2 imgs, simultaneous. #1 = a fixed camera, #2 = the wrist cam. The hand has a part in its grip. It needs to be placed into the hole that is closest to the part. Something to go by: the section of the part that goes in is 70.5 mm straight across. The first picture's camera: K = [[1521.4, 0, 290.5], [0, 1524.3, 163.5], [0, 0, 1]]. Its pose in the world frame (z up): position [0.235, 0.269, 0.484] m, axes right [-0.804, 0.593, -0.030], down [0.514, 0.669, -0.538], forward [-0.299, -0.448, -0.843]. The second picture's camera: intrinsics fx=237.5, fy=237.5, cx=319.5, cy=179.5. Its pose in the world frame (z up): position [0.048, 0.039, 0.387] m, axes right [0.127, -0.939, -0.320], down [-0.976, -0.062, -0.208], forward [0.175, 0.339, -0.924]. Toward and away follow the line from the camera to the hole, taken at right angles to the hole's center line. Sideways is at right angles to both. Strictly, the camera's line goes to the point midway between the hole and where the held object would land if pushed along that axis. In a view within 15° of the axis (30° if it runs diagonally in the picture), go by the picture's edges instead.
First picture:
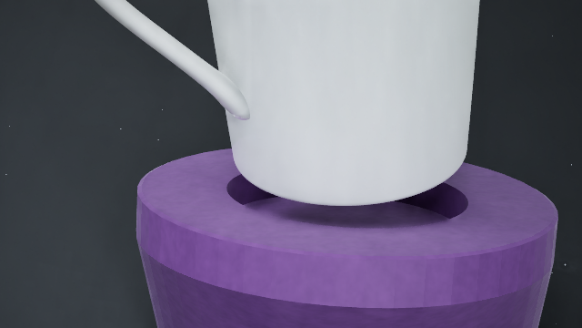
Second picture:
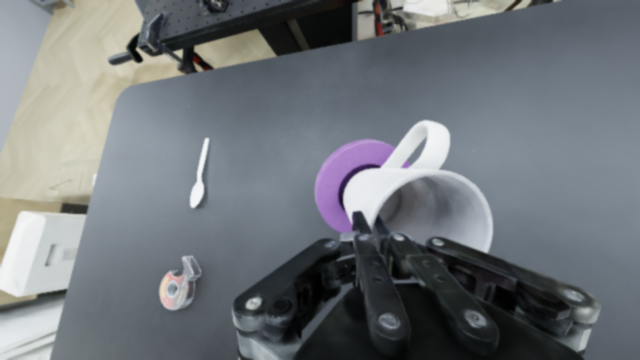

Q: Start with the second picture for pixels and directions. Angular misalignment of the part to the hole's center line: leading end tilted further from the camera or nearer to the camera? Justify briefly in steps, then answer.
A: If it were straight, the part would be seen about 33° from end-on
It's seen about 20° from end-on
Its back end leans 33 - 20 = 13° nearer to the camera, so its leading end points further from the camera
Answer: Further
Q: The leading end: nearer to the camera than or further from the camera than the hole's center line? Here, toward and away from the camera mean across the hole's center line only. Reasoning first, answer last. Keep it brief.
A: The second picture: leading end at [372, 197], hole at [366, 192]
The first picture: leading end at [349, 151], hole at [347, 193]
Let g be the gap along the axis, d the offset away from the second picture's camera, and s the offset to the right in the second picture
s ≈ 0.2 mm
In the second picture it looks 9.1 mm out along the axis: 0.52 g + 0.85 d = 9.1
In the first picture it looks 12.5 mm out along the axis: 0.97 g + 0.26 d + 0.01 s = 12.5
Solving: g = 12.0 mm, d = 3.4 mm
Answer: Further
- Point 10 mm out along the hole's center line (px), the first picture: [349, 160]
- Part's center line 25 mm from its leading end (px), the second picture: [379, 202]
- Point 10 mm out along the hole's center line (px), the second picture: [369, 195]
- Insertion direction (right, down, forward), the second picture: [-0.18, -0.34, 0.92]
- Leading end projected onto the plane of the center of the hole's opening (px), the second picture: [368, 193]
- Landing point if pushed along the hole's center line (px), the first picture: [347, 190]
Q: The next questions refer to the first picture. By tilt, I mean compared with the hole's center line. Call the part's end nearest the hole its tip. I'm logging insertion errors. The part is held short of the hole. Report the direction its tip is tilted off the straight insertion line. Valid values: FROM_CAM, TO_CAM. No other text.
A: FROM_CAM
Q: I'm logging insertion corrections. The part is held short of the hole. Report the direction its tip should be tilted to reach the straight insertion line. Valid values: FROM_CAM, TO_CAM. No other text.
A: TO_CAM
